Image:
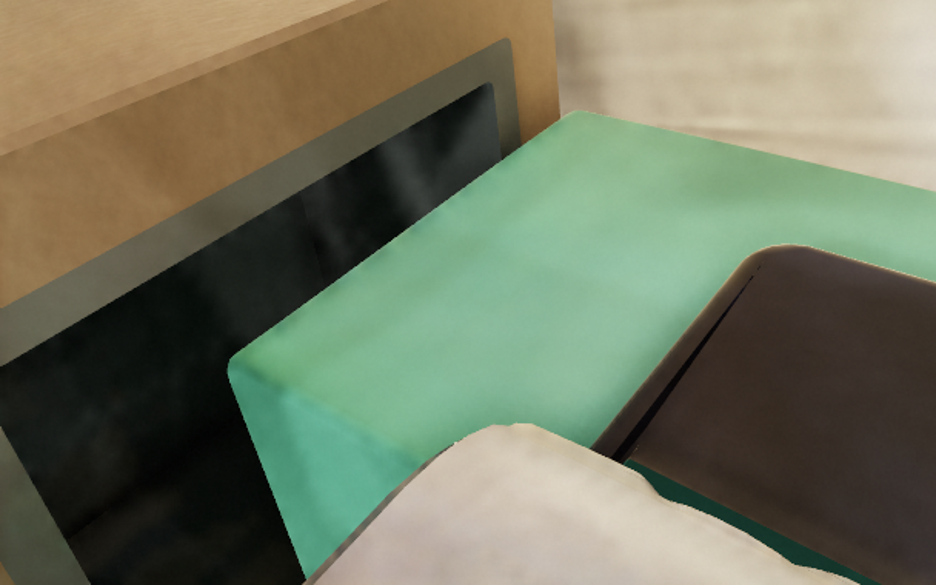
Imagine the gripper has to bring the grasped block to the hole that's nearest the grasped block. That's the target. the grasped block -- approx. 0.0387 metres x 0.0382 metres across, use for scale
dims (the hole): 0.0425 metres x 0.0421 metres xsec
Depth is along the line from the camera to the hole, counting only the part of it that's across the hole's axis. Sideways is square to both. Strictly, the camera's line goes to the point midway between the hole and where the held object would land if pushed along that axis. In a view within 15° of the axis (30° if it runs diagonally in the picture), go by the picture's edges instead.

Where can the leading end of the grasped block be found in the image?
[455, 379]
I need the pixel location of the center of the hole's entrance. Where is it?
[357, 411]
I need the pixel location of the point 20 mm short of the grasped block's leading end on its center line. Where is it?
[648, 471]
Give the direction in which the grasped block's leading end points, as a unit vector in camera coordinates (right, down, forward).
[-0.83, -0.26, 0.50]
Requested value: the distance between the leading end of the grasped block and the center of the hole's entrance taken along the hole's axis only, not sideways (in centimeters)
0.23 cm
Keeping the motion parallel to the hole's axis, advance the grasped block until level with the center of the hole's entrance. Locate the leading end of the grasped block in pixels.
[436, 370]
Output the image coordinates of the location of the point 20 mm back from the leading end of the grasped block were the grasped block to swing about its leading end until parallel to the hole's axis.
[650, 469]
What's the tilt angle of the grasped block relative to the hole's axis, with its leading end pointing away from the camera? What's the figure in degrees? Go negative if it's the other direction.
0.9
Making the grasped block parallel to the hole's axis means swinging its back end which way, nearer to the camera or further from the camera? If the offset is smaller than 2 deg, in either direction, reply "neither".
neither
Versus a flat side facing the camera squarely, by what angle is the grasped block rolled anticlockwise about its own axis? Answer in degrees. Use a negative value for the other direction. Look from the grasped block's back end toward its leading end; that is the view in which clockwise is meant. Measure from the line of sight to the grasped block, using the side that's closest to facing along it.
-35.4
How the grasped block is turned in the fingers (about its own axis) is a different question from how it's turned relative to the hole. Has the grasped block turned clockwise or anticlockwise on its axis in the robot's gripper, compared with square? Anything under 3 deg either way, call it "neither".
neither
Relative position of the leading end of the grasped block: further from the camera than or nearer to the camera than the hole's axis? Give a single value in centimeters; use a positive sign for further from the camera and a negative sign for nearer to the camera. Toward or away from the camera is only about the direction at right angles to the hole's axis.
0.73
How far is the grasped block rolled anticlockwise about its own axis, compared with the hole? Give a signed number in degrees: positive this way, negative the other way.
1.0
